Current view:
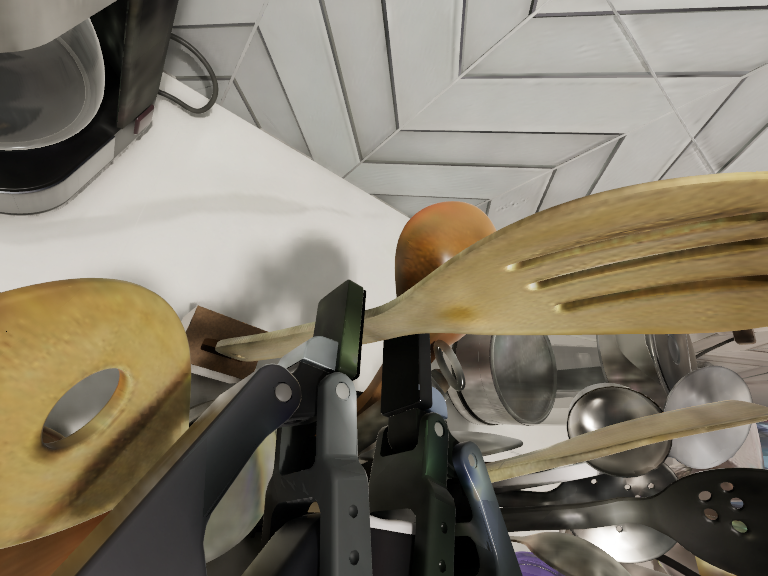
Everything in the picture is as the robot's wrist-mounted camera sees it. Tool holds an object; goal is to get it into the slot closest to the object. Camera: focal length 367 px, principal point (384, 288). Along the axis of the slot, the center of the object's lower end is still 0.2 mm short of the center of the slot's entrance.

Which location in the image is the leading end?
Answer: (228, 352)

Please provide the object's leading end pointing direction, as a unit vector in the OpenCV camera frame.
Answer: [-0.66, 0.20, 0.73]

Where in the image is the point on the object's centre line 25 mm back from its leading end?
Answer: (240, 349)

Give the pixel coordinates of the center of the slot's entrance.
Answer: (224, 349)

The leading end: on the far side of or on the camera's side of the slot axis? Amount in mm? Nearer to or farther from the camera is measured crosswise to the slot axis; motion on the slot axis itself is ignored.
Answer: 2 mm to the far side

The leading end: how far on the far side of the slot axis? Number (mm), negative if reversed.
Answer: 2

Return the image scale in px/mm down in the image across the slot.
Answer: 1.3

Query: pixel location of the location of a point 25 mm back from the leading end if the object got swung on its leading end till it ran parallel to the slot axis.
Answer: (238, 349)

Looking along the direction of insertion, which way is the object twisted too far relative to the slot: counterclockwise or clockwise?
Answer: clockwise

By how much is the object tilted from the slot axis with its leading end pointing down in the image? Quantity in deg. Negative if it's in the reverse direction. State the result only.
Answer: -2

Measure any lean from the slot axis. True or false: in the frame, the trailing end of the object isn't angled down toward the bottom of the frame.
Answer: False

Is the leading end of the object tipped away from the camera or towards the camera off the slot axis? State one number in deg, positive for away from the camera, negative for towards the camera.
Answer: -3
